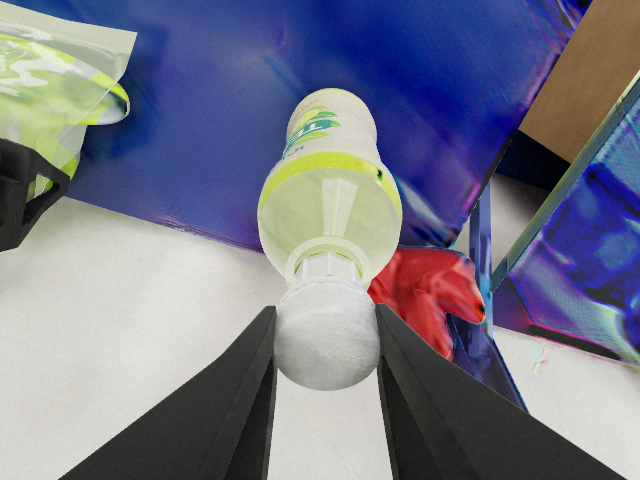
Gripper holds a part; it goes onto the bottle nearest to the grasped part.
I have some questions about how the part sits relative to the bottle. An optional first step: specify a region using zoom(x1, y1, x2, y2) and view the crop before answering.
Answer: zoom(230, 210, 400, 380)
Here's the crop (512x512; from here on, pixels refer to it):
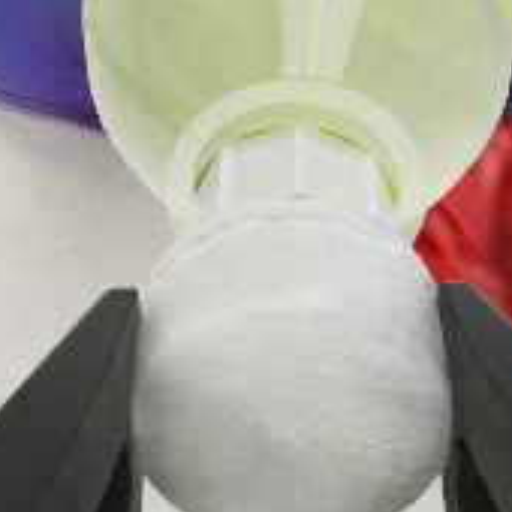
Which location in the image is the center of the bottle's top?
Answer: (294, 273)
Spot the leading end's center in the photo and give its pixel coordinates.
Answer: (290, 323)
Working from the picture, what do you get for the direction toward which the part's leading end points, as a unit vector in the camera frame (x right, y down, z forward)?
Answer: [0.01, -0.46, 0.89]
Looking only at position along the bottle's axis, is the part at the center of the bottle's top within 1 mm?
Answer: No
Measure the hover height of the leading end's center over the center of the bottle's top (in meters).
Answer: 0.010 m
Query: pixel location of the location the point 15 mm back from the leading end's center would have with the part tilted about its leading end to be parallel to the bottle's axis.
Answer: (289, 435)
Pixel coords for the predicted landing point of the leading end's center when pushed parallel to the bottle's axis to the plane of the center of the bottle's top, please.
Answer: (290, 262)
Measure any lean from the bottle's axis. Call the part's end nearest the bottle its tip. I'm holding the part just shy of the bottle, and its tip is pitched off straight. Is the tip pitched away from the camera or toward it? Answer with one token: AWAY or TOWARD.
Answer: AWAY
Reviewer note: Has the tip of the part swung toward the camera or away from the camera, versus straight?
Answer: The tip has swung 4° away from the camera.
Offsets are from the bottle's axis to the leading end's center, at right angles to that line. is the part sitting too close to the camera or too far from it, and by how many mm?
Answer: too close to the camera, 2 mm
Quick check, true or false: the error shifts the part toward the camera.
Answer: True
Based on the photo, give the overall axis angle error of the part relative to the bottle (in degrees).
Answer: 4°
